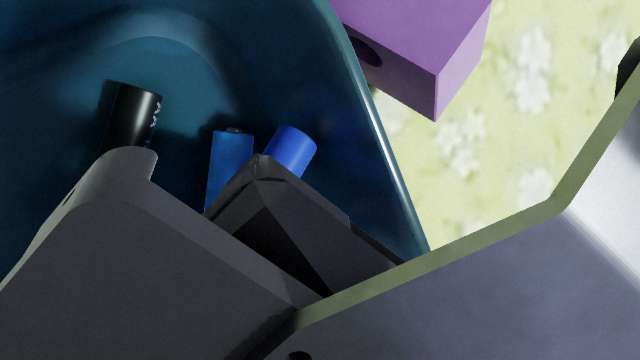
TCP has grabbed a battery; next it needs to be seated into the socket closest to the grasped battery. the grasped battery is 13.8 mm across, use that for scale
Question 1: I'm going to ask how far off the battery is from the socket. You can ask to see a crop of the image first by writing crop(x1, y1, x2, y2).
crop(250, 10, 430, 190)
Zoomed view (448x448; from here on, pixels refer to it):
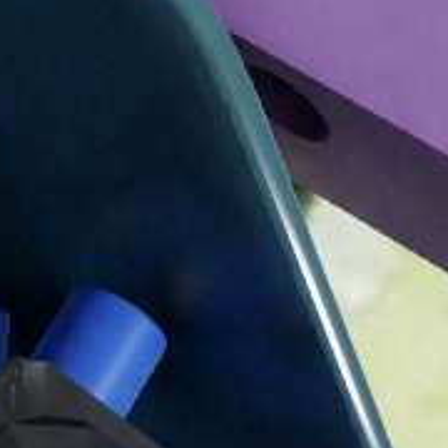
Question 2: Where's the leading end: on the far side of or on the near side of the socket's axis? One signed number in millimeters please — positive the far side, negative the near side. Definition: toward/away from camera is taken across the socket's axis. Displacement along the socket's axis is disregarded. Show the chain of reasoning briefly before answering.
Leading end at (126, 308), socket at (281, 103)
Gap along the axis ≈ 33.0 mm
Pushed straight in, it lands at (276, 107)
Its miss has a component of 5.5 px to the far side
Scale that way ≈ 2.61 px/mm
Offset = 5.5 / 2.61 = 2.1 mm
So: 2.1
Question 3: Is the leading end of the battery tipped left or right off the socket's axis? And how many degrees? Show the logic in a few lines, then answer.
Leading end at (126, 308)
10 mm back along its center line: (86, 372)
If it were straight, that would be at (79, 371)
The difference has a component of 6.4 px right
At about 7.99 px/mm, that's 6.4 / 7.99 = 0.8 mm
Its tail end leans asin(0.8 / 10) = 5° that way, so its leading end points left
So: 5° left
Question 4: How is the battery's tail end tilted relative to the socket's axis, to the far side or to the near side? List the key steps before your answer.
If it were straight, the battery would be seen about 81° from end-on
It's seen about 70° from end-on
Its tail end leans 81 - 70 = 11° to the near side, so its leading end points to the far side
So: near side
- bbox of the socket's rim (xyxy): [234, 64, 329, 142]
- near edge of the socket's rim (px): (293, 87)
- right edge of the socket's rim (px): (327, 139)
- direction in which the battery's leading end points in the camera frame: [0.48, -0.82, 0.30]
